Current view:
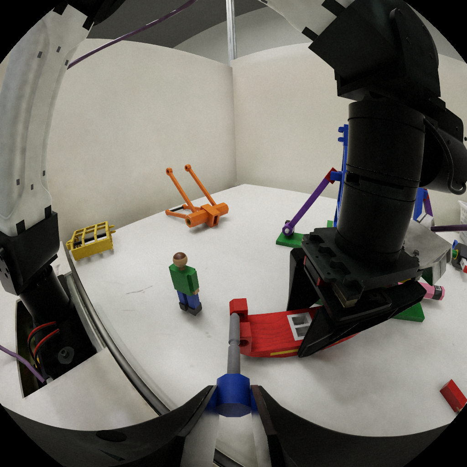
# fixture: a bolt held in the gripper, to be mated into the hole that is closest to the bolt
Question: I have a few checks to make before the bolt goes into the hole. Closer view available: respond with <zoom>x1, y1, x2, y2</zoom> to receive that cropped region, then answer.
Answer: <zoom>170, 270, 270, 370</zoom>
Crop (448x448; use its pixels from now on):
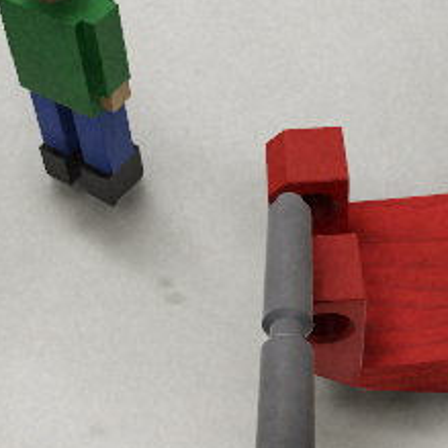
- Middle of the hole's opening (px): (313, 209)
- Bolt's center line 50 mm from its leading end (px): (286, 397)
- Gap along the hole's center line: 6 mm
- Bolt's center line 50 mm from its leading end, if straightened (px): (308, 441)
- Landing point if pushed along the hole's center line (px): (287, 179)

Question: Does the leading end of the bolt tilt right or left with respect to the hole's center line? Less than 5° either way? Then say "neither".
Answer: neither

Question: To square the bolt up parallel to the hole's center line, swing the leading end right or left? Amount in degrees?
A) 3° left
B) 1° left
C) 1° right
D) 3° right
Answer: A

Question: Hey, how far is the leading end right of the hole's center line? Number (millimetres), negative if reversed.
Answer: -5

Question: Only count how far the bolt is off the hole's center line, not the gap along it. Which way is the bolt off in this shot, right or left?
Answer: It's off to the left.

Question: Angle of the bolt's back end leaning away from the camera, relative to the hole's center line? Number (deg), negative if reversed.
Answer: -15

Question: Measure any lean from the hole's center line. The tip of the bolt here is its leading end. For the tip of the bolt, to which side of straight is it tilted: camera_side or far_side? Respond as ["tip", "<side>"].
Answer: ["tip", "far_side"]

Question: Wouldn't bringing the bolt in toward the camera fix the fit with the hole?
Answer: No

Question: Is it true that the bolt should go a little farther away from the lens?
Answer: Yes
